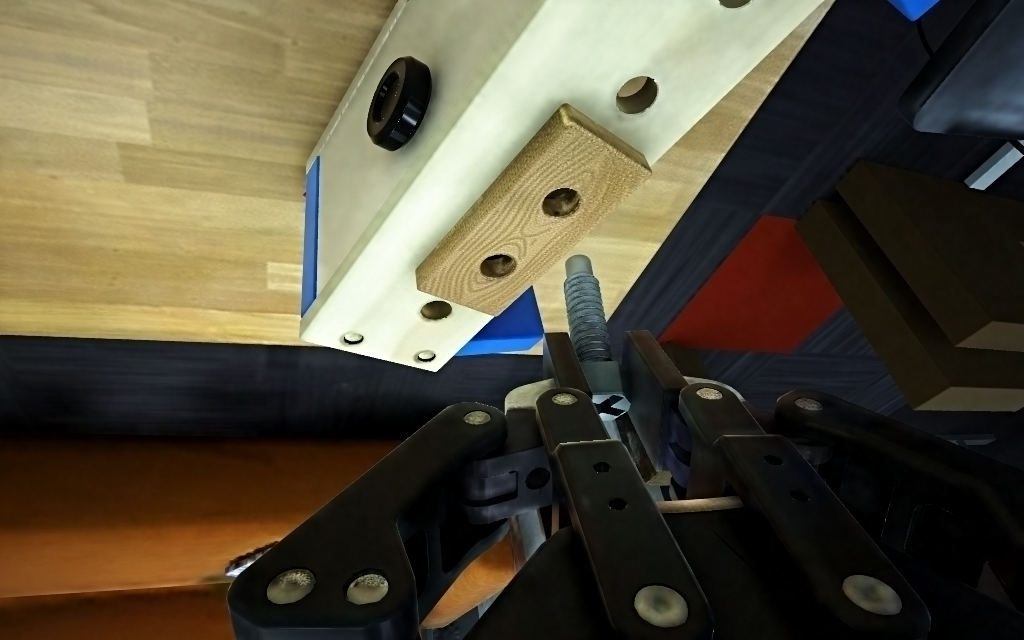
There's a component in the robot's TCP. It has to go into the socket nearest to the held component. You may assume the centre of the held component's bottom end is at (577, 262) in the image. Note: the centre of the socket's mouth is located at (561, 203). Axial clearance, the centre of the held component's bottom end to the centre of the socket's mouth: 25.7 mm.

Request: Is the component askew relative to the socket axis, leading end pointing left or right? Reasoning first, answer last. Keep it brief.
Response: Leading end at (577, 262)
50 mm back along its center line: (599, 401)
If it were straight, that would be at (621, 396)
The difference has a component of 22.1 px left
At about 3.67 px/mm, that's 22.1 / 3.67 = 6.0 mm
Its rear end leans asin(6.0 / 50) = 7° that way, so its leading end points right
Final answer: Right

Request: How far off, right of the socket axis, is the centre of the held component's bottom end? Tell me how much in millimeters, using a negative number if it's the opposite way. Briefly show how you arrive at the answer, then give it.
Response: Leading end at (577, 262), socket at (561, 203)
Gap along the axis ≈ 25.7 mm
Pushed straight in, it lands at (560, 207)
Its miss has a component of 2.6 px left
Scale that way ≈ 2.91 px/mm
Offset = 2.6 / 2.91 = 0.9 mm
Final answer: -0.9

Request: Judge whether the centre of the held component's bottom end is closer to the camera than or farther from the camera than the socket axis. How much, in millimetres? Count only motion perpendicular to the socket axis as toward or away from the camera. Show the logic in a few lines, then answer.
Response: Leading end at (577, 262), socket at (561, 203)
Gap along the axis ≈ 25.7 mm
Pushed straight in, it lands at (560, 207)
Its miss has a component of 3.7 px farther from the camera
Scale that way ≈ 2.06 px/mm
Offset = 3.7 / 2.06 = 1.8 mm
Final answer: 1.8 mm farther

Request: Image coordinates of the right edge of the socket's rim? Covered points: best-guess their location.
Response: (579, 197)

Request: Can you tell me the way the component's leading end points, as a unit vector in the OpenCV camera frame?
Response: [-0.06, -0.82, 0.57]

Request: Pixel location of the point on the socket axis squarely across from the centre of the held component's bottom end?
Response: (579, 257)
